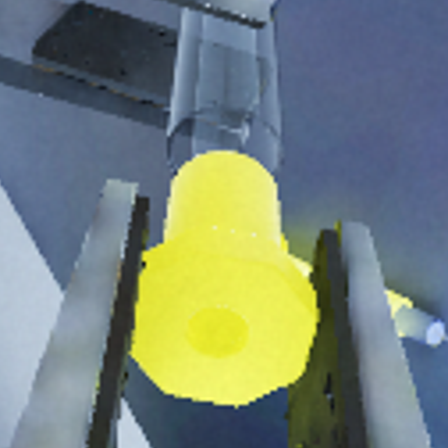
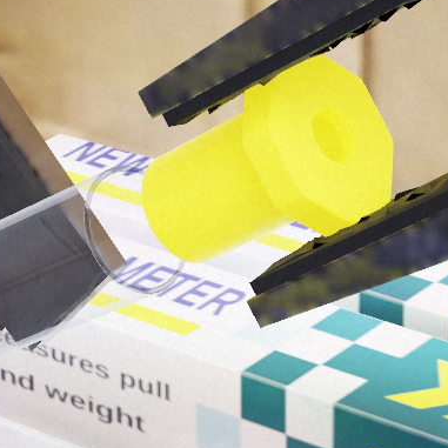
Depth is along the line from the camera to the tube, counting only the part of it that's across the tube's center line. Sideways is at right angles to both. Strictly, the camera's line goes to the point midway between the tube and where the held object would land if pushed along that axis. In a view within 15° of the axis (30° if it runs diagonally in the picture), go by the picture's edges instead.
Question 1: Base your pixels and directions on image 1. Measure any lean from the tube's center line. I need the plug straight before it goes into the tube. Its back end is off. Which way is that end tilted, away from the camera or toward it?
Toward the camera.
